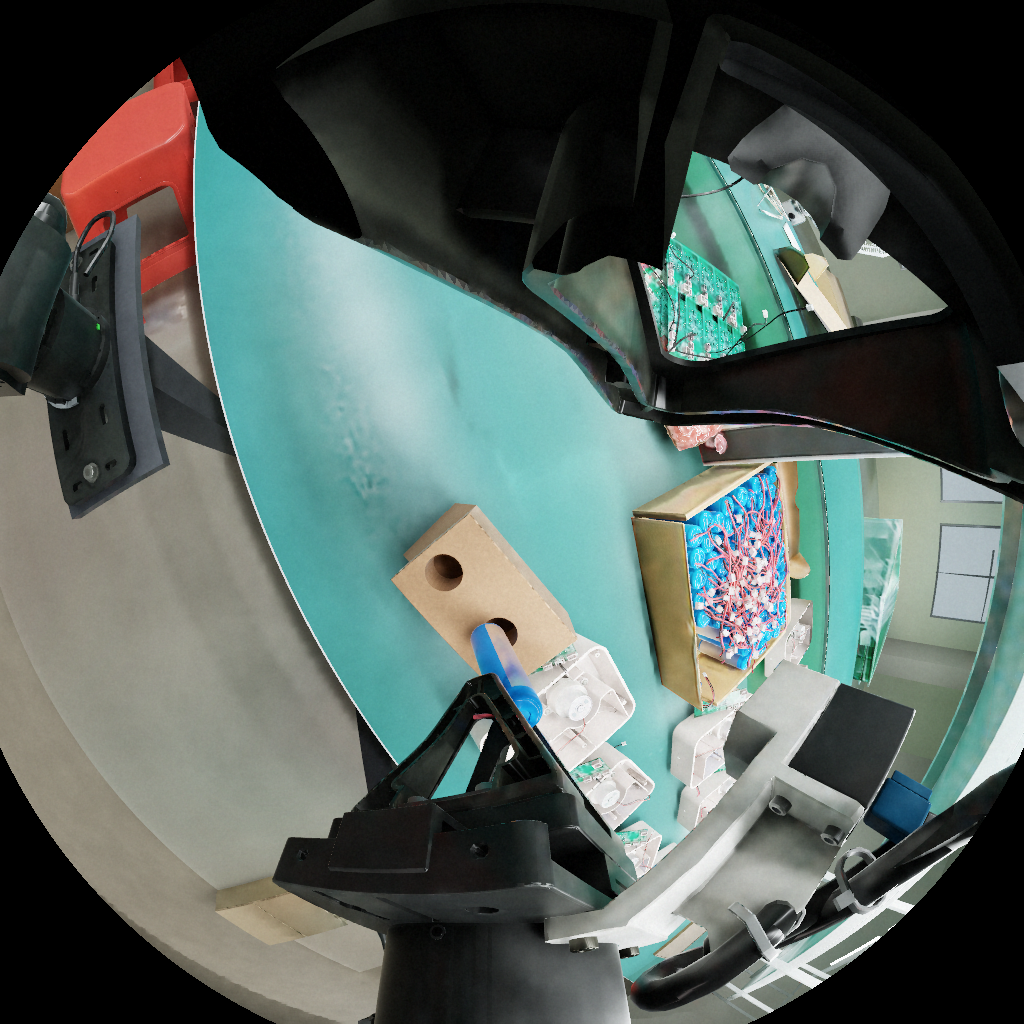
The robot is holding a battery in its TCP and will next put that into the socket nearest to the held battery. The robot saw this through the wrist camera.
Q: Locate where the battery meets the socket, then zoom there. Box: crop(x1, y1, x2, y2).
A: crop(420, 600, 550, 730)
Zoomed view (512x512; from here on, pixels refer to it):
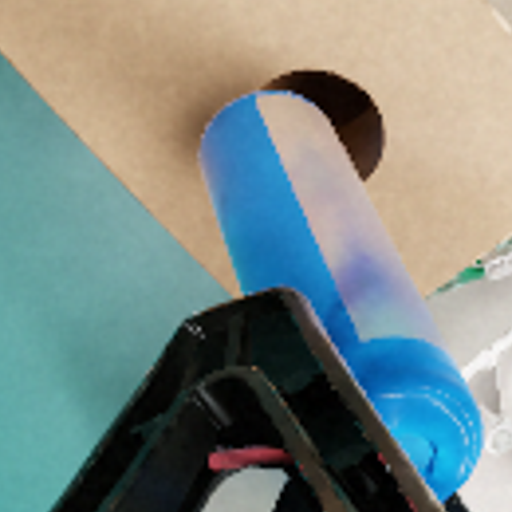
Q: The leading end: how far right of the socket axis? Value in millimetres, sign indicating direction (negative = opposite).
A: -6
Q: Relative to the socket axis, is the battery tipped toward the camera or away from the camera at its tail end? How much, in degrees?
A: Away, 3°
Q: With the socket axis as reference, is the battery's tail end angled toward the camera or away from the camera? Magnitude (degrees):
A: Away, 3°
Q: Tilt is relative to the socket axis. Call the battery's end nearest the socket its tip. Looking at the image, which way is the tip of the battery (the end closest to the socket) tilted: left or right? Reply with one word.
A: left
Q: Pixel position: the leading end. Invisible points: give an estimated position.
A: (265, 147)
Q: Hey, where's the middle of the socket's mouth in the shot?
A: (311, 136)
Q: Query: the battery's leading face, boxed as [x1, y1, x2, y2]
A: [197, 87, 332, 205]
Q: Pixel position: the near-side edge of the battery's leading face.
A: (271, 86)
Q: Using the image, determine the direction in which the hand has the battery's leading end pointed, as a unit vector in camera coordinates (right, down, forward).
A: [-0.25, -0.18, 0.95]
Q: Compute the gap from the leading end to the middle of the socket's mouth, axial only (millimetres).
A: 5 mm
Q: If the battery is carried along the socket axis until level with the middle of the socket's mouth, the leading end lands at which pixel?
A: (267, 132)
